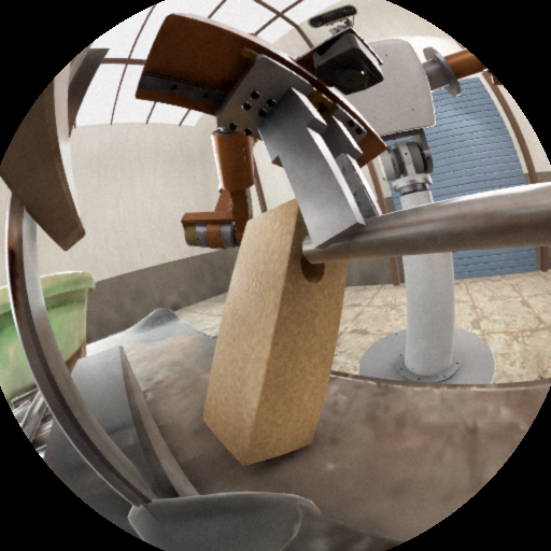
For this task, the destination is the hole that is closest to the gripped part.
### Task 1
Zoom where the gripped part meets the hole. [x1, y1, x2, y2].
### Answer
[300, 180, 490, 370]
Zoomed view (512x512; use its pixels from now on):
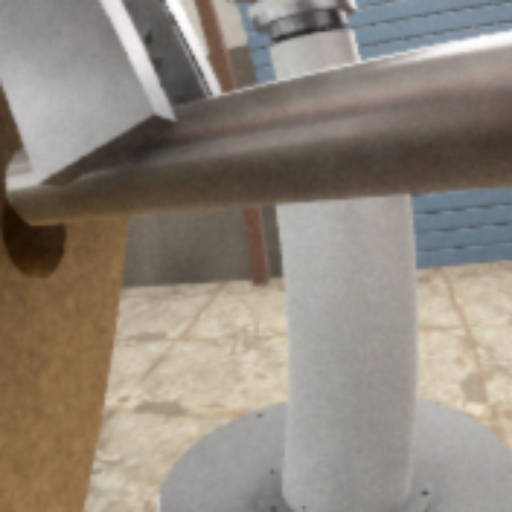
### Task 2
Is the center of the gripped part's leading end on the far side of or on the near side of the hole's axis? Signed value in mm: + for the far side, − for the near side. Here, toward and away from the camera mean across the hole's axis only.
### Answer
-4
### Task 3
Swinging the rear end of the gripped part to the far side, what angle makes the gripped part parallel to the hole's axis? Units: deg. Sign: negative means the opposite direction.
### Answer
0.6
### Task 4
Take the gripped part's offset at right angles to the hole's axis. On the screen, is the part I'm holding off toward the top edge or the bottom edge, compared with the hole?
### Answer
top
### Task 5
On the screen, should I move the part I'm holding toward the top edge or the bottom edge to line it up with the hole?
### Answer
bottom
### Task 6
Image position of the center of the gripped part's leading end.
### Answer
(25, 188)
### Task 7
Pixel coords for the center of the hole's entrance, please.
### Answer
(36, 228)
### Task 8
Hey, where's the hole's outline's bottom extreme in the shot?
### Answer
(43, 279)
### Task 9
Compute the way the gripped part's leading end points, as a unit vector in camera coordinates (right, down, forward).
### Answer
[-0.64, 0.06, 0.77]
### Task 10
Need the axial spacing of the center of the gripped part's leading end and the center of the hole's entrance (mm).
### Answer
2
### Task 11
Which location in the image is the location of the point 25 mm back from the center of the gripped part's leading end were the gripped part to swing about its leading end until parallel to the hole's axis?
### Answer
(187, 158)
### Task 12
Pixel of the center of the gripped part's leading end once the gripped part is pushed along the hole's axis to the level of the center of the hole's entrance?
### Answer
(14, 190)
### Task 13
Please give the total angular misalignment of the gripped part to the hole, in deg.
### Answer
0.6
